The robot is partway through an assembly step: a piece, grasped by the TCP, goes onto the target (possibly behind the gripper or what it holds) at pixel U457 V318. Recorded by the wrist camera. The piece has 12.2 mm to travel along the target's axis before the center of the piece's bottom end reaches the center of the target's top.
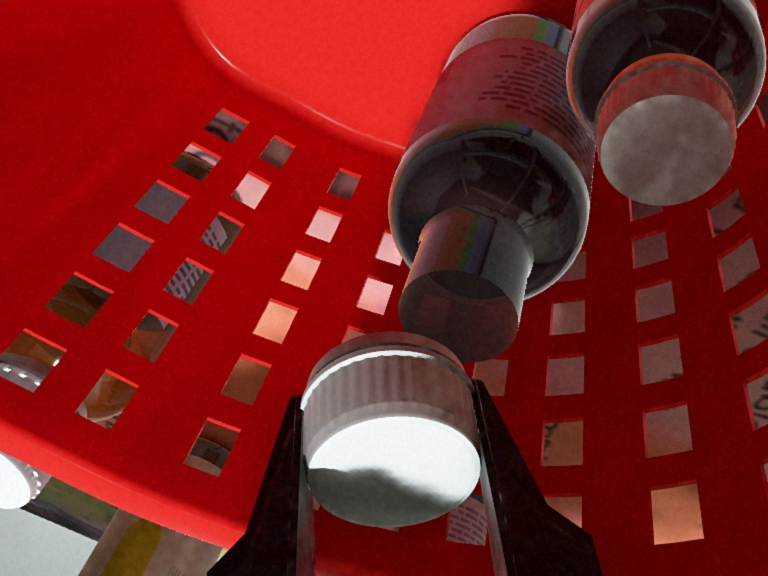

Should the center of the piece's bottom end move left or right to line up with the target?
right
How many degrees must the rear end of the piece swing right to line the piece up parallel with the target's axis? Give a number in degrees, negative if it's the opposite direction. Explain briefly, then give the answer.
Leading end at (387, 390)
10 mm back along its center line: (390, 433)
If it were straight, that would be at (372, 433)
The difference has a component of 17.7 px right
At about 5.99 px/mm, that's 17.7 / 5.99 = 3.0 mm
Its rear end leans asin(3.0 / 10) = 17° that way, so its leading end points left
=> -17
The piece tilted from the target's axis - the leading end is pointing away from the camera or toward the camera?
away
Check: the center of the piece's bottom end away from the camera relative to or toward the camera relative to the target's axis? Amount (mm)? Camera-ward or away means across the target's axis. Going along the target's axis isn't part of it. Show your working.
Leading end at (387, 390), target at (457, 318)
Gap along the axis ≈ 12.2 mm
Pushed straight on, it lands at (402, 344)
Its miss has a component of 40.4 px away from the camera
Scale that way ≈ 3.92 px/mm
Offset = 40.4 / 3.92 = 10.3 mm
=> 10.3 mm away
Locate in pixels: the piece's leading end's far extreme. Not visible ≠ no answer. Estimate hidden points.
(373, 444)
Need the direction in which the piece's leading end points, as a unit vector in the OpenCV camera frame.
[-0.06, -0.62, 0.78]
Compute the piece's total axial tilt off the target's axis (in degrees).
18
